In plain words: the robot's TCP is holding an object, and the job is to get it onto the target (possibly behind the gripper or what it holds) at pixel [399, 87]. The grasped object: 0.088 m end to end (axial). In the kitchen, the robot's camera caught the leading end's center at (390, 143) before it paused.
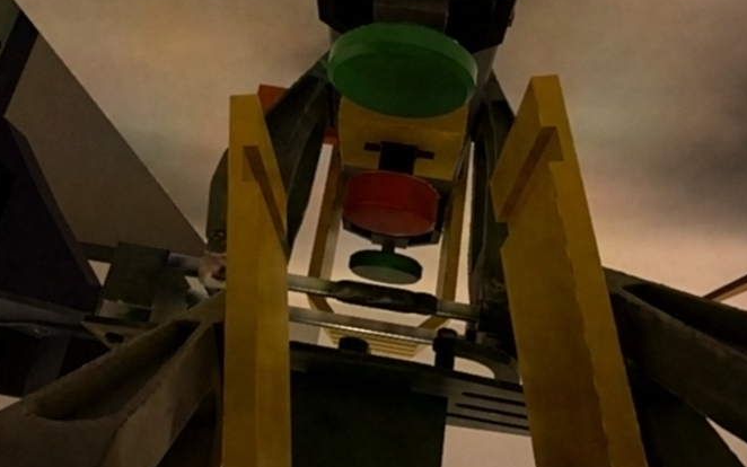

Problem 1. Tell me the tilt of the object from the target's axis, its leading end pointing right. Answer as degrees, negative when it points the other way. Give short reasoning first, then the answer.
Leading end at (390, 143)
50 mm back along its center line: (415, 399)
If it were straight, that would be at (350, 396)
The difference has a component of 63.9 px right
At about 5.65 px/mm, that's 63.9 / 5.65 = 11.3 mm
Its back end leans asin(11.3 / 50) = 13° that way, so its leading end points left
Answer: -13
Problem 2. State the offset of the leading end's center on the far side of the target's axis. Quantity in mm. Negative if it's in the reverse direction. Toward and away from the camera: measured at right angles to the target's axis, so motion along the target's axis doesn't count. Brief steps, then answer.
Leading end at (390, 143), target at (399, 87)
Gap along the axis ≈ 12.5 mm
Pushed straight on, it lands at (399, 91)
Its miss has a component of 3.7 px farther from the camera
Scale that way ≈ 2.18 px/mm
Offset = 3.7 / 2.18 = 1.7 mm
Answer: 1.7
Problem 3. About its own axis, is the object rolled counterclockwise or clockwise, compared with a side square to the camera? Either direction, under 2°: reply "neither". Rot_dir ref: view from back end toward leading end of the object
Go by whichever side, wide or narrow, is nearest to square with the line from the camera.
Clockwise
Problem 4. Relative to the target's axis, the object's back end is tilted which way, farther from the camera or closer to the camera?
Closer
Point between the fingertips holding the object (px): (406, 321)
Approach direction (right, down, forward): [0.17, -0.89, 0.43]
